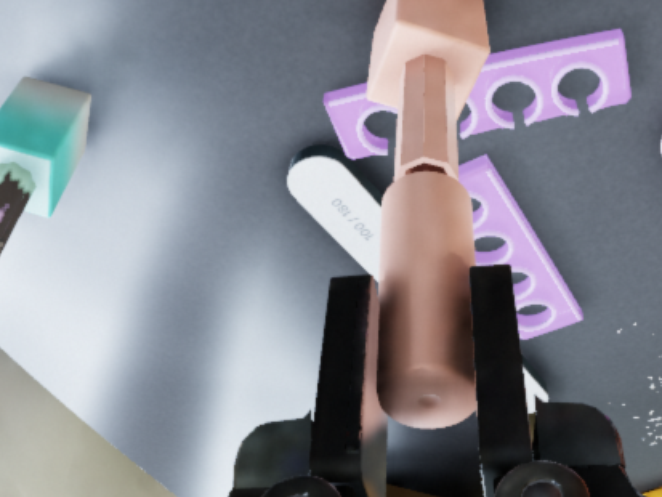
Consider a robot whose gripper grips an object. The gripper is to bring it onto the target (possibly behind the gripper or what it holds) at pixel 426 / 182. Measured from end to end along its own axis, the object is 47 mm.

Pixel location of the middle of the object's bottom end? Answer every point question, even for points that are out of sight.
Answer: (426, 207)
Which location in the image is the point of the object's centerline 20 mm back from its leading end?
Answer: (427, 278)
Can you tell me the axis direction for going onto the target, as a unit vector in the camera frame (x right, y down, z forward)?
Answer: [-0.01, -0.73, 0.68]
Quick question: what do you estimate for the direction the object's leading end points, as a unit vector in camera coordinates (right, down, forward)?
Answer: [-0.02, -0.71, 0.70]
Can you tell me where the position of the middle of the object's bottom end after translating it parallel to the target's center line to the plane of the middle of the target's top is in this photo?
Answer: (426, 174)
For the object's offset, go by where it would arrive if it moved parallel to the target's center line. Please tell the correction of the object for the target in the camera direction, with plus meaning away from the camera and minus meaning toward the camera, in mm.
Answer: +2.4 mm
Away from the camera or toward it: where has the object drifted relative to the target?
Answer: Toward it
